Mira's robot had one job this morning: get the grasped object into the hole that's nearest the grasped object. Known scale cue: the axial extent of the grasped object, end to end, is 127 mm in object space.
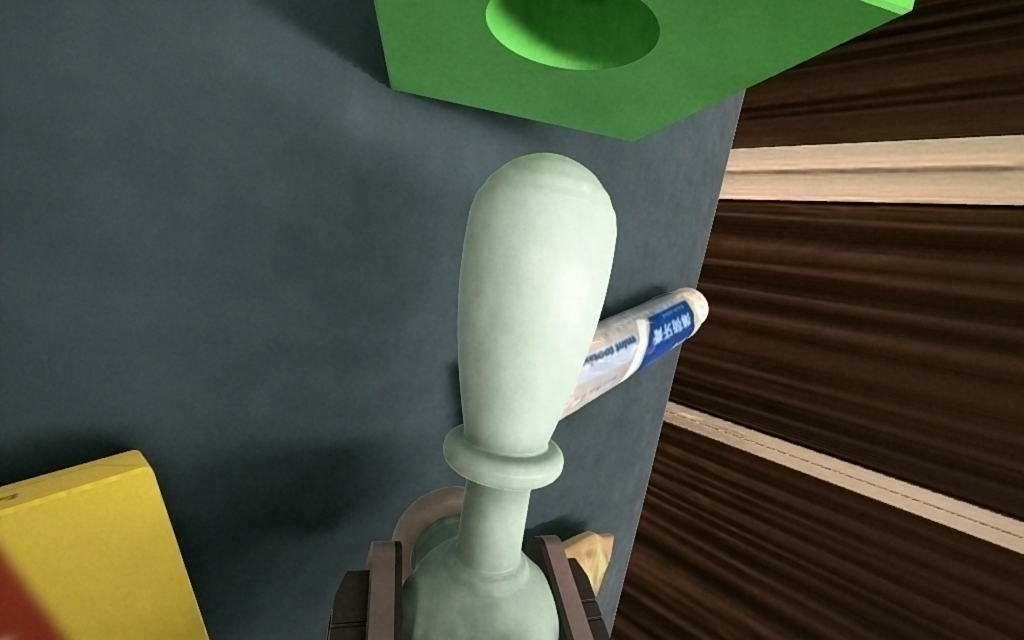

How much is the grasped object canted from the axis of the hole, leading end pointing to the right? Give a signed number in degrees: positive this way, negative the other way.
1

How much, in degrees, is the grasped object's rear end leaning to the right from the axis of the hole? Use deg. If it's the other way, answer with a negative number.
-1

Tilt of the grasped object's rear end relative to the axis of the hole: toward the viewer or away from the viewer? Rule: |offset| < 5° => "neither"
neither

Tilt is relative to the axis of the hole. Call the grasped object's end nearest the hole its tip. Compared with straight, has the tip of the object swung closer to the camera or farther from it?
farther

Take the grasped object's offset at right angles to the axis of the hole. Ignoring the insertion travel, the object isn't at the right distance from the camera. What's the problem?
It's too far from the camera.

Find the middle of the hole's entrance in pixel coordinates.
(571, 31)

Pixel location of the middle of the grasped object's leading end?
(554, 156)

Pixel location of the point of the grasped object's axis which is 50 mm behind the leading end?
(514, 385)

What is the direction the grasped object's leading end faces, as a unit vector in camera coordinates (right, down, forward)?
[0.17, -0.98, -0.10]

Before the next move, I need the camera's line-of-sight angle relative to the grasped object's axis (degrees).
74°

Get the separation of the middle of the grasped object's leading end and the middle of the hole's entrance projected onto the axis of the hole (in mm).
21.8 mm

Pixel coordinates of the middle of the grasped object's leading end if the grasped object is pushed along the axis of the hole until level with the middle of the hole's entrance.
(571, 44)

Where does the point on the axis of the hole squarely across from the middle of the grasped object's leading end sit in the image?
(554, 150)
